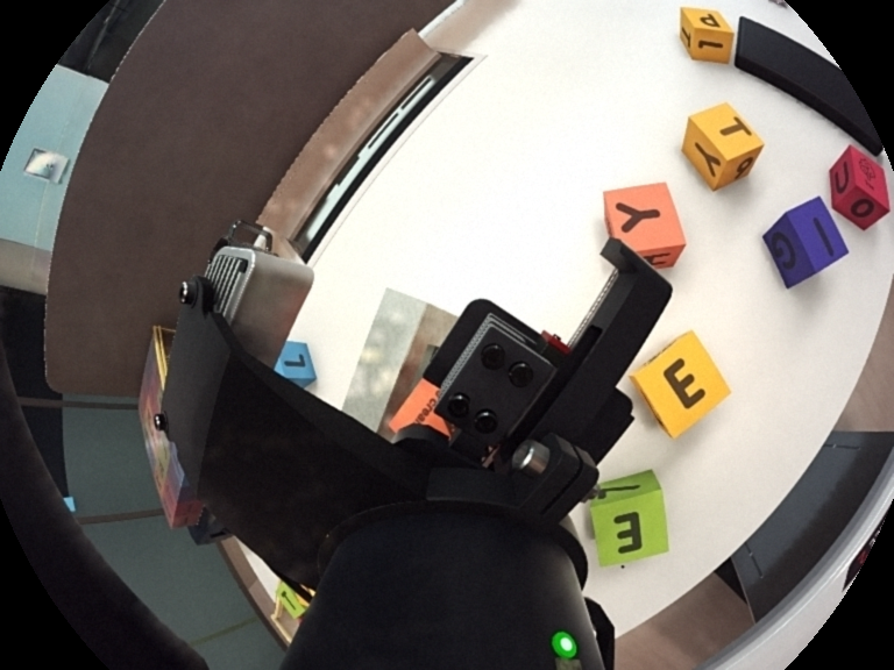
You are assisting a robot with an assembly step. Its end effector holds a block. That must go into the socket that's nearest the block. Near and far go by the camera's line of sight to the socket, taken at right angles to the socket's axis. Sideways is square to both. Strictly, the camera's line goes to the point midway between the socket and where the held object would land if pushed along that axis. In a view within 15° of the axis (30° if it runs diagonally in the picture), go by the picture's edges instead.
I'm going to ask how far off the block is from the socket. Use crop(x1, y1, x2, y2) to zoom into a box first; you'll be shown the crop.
crop(340, 300, 540, 500)
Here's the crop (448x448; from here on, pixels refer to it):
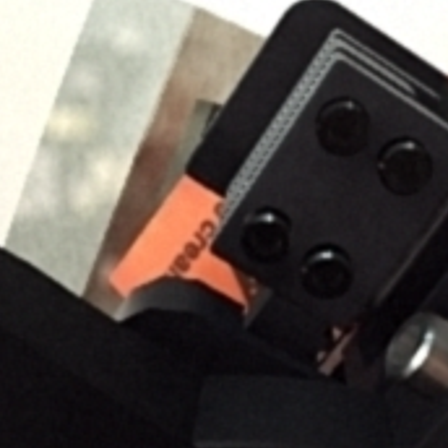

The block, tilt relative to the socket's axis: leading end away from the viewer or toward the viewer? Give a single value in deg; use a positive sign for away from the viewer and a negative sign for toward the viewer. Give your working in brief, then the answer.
Leading end at (222, 206)
10 mm back along its center line: (249, 231)
If it were straight, that would be at (255, 223)
The difference has a component of 0.5 px toward the viewer
At about 1.49 px/mm, that's 0.5 / 1.49 = 0.3 mm
Its rear end leans asin(0.3 / 10) = 2° that way, so its leading end points away from the viewer
Final answer: 2

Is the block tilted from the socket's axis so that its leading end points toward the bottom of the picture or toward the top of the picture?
Up

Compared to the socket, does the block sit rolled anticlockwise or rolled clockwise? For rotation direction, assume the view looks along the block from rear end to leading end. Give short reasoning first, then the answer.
Across its leading end, its midline runs from (166, 280) to (281, 126)
Matched to the socket, that would run from (170, 280) to (278, 125)
So it's rolled about 5° clockwise
Final answer: Clockwise

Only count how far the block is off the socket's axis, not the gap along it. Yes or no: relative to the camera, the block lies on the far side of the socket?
No

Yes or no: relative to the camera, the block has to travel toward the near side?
No

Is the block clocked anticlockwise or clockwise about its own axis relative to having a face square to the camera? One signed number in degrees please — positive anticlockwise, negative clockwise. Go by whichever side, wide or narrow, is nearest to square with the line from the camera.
15
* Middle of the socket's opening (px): (207, 190)
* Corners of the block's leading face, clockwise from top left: (234, 105), (318, 143), (213, 281), (107, 279)
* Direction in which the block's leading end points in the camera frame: [-0.67, -0.54, 0.51]
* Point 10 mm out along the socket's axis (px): (236, 205)
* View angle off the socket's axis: 64 deg
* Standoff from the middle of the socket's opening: 15.6 mm
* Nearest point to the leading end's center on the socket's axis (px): (253, 214)
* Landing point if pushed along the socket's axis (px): (173, 180)
